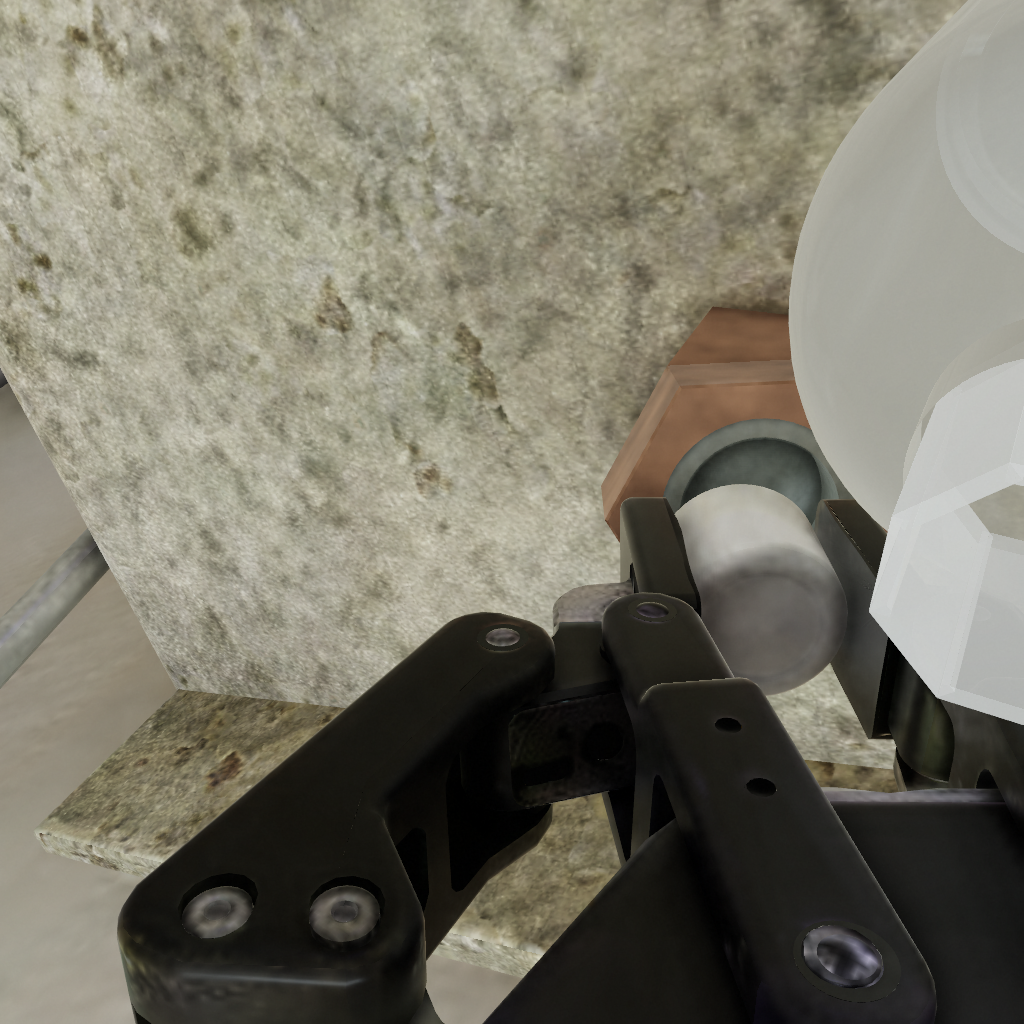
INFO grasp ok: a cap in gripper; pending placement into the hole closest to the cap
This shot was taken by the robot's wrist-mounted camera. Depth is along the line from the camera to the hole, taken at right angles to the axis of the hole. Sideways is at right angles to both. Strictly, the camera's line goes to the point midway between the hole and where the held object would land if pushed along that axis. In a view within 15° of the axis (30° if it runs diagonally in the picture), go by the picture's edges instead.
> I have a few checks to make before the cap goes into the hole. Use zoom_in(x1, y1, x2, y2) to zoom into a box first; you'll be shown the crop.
zoom_in(460, 270, 910, 720)
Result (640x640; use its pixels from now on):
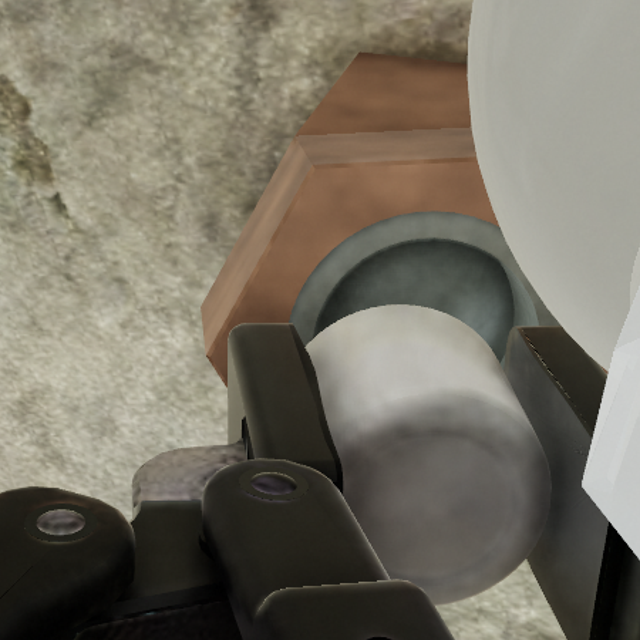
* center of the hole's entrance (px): [425, 348]
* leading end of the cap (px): [392, 408]
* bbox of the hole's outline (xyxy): [312, 238, 540, 453]
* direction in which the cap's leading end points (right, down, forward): [0.04, -0.39, 0.92]
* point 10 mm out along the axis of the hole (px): [439, 370]
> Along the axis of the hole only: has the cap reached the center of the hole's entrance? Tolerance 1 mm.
no
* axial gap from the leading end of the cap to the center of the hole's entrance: 23 mm
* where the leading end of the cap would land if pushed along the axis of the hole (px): [365, 351]
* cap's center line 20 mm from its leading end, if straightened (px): [421, 470]
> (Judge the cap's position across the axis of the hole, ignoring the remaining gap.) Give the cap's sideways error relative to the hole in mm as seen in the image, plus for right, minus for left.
-7 mm
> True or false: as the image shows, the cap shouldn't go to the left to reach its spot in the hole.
True
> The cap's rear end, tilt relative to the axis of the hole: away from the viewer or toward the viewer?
away
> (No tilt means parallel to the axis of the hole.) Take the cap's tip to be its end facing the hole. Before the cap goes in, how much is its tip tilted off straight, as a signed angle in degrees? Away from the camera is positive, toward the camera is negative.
-6°
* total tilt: 7°
